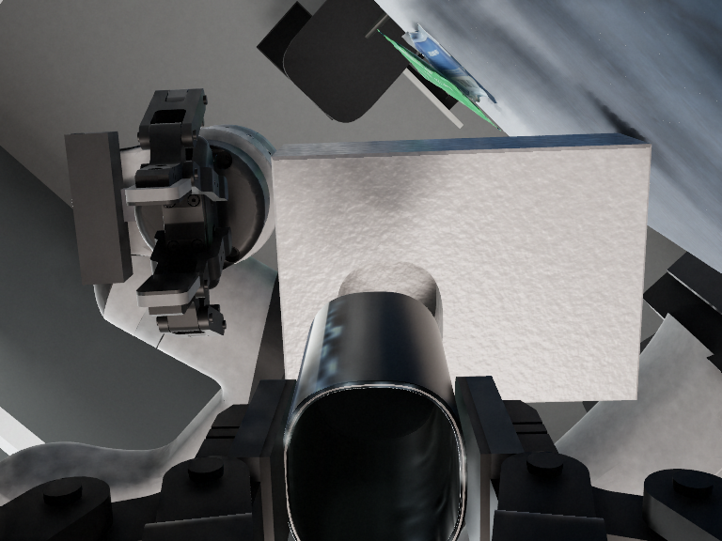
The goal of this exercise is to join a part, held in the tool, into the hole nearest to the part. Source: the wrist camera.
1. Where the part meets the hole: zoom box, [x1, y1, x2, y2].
[120, 121, 540, 541]
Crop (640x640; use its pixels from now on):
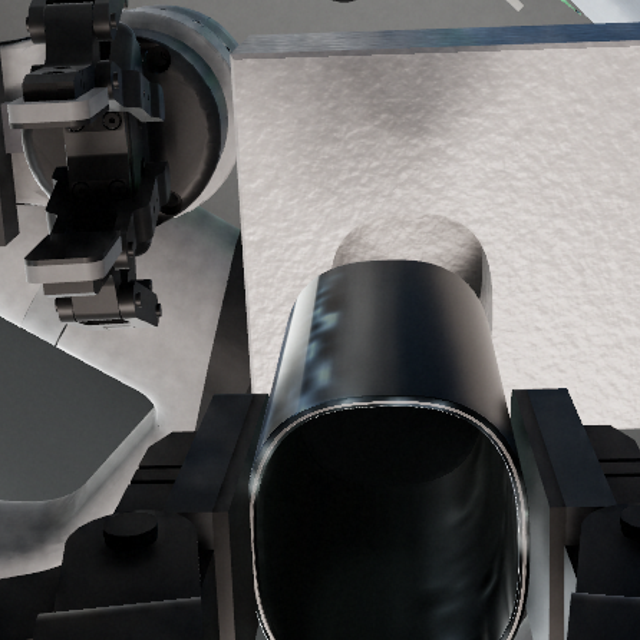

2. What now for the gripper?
Shift the part 4.1 mm to the right and 10.1 mm away from the viewer. Then slide it straight in.
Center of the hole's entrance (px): x=411, y=307
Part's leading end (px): x=388, y=374
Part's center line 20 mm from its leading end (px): x=388, y=433
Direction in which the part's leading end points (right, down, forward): [0.02, -0.28, 0.96]
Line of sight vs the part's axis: 23 degrees
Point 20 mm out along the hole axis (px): x=412, y=342
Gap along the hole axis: 60.9 mm
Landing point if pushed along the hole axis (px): x=389, y=259
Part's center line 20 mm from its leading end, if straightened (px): x=388, y=430
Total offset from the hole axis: 10.9 mm
